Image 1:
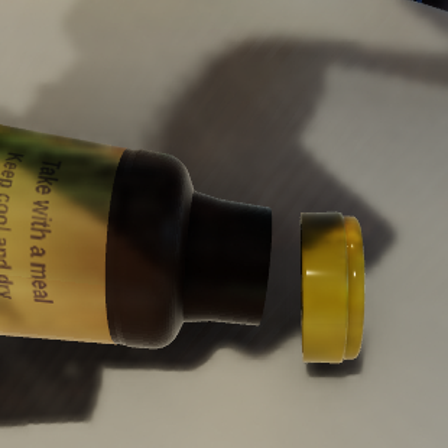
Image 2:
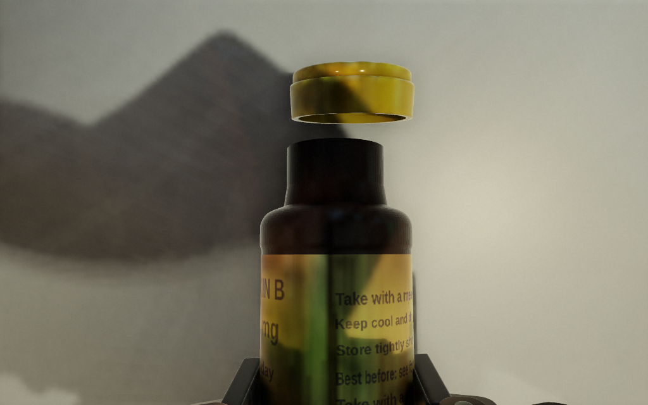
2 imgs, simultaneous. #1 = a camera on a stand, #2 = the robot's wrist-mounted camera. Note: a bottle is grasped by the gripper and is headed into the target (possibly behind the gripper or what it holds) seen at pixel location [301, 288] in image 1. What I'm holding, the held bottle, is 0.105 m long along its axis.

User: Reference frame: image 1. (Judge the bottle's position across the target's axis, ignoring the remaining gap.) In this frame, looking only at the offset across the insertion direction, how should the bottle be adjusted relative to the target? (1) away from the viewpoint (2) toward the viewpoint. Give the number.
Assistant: 2
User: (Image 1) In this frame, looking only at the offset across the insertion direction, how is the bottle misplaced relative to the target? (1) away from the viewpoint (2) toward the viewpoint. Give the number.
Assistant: 1
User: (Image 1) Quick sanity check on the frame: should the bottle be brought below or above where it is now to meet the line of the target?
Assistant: Below
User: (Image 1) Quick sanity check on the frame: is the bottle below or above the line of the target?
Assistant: Above
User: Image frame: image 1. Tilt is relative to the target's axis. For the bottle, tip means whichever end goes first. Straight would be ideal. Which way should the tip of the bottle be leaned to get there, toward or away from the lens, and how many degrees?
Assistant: Toward the lens, 9°
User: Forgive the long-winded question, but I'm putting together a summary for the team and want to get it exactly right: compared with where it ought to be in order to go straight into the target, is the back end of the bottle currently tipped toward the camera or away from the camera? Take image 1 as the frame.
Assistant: Toward
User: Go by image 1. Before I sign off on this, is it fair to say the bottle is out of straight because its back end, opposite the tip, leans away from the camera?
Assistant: No
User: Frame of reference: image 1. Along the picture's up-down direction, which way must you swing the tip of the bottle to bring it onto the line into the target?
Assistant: Upward
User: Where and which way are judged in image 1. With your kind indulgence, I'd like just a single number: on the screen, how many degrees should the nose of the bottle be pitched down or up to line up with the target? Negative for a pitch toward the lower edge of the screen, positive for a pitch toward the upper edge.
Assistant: +7°
